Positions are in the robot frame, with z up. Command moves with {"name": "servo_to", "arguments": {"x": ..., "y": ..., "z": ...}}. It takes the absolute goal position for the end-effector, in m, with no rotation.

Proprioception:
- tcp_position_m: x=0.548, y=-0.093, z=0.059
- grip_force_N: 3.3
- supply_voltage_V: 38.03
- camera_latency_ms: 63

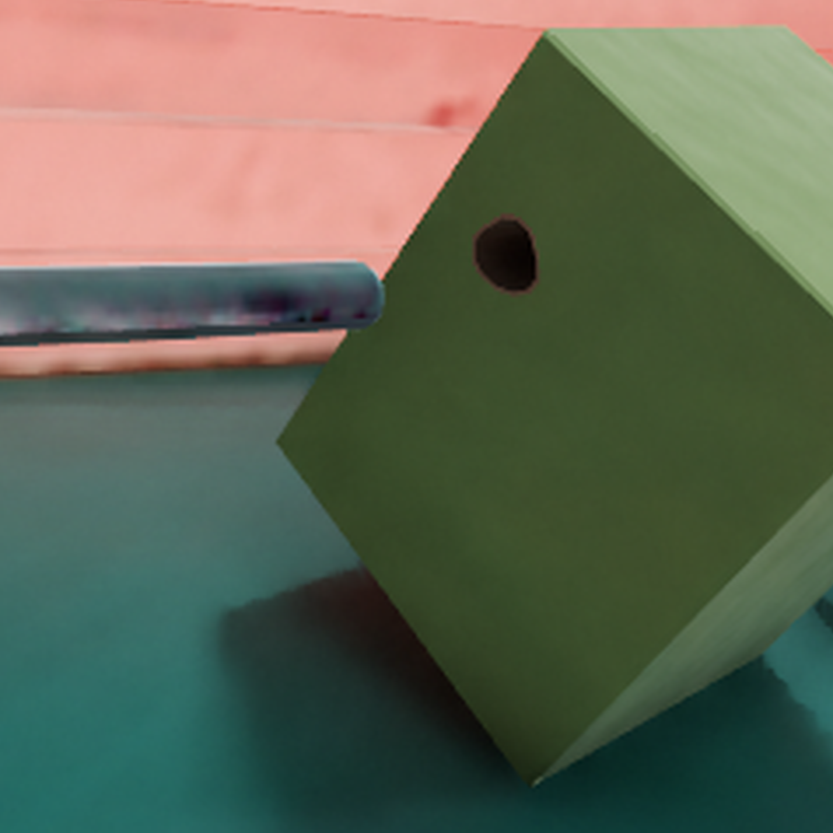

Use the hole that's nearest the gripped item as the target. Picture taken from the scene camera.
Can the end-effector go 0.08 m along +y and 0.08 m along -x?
{"name": "servo_to", "arguments": {"x": 0.468, "y": -0.013, "z": 0.059}}
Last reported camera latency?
63 ms
